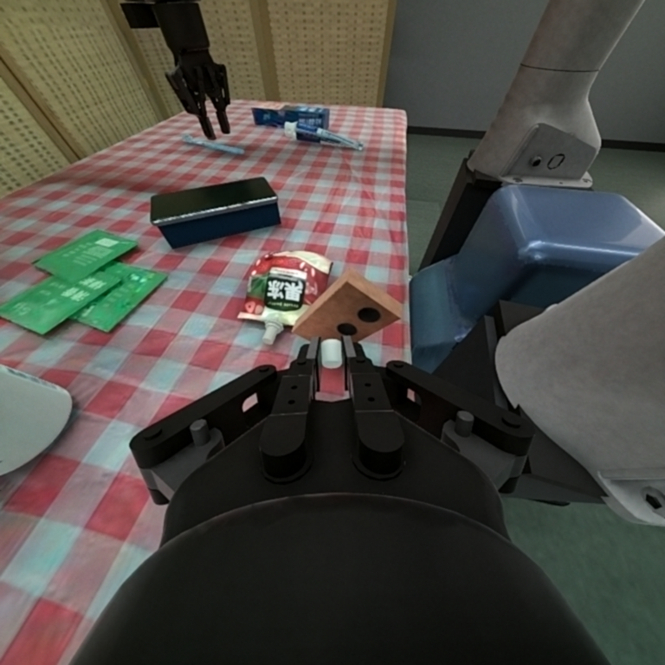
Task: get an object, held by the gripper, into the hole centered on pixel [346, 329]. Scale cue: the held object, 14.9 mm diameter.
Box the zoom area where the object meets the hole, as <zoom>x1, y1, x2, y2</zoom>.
<zoom>290, 280, 390, 380</zoom>
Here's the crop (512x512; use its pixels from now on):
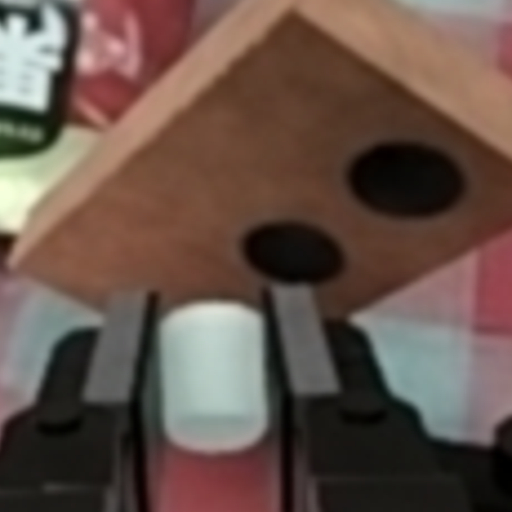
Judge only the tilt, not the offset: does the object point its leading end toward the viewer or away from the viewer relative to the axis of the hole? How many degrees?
toward, 2 degrees
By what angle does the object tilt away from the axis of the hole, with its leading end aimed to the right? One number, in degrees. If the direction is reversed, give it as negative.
-13
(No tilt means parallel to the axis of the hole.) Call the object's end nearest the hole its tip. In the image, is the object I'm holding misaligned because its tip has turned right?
No
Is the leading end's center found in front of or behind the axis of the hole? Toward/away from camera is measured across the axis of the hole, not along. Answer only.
in front
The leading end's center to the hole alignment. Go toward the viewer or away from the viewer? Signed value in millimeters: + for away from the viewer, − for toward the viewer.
+9
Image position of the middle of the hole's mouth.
(292,254)
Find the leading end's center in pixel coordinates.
(213,328)
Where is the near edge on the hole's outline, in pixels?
(300,225)
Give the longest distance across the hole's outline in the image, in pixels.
101 px
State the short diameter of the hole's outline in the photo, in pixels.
58 px
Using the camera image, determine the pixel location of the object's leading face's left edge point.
(159,327)
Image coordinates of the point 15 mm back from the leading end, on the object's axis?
(215,427)
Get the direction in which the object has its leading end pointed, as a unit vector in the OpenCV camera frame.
[-0.02, -0.86, 0.52]
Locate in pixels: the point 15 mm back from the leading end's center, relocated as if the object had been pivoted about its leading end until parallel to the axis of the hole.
(190,422)
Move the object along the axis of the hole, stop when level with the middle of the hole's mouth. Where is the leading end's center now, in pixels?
(242,207)
